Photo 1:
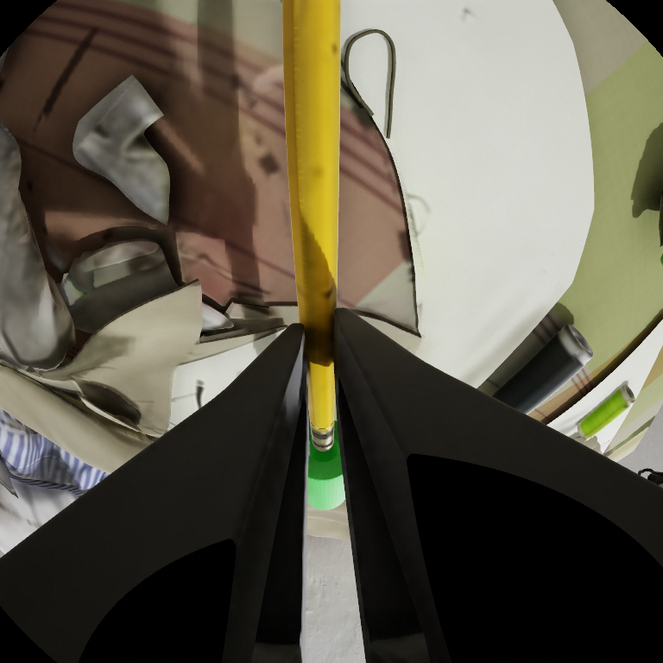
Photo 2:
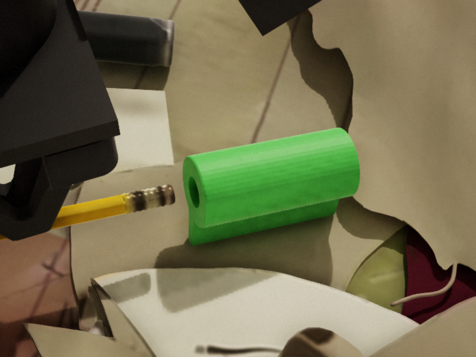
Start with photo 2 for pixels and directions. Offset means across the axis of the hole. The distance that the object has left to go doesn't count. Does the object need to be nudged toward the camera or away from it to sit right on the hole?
Away from it
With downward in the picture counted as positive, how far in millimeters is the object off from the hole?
-1.0 mm
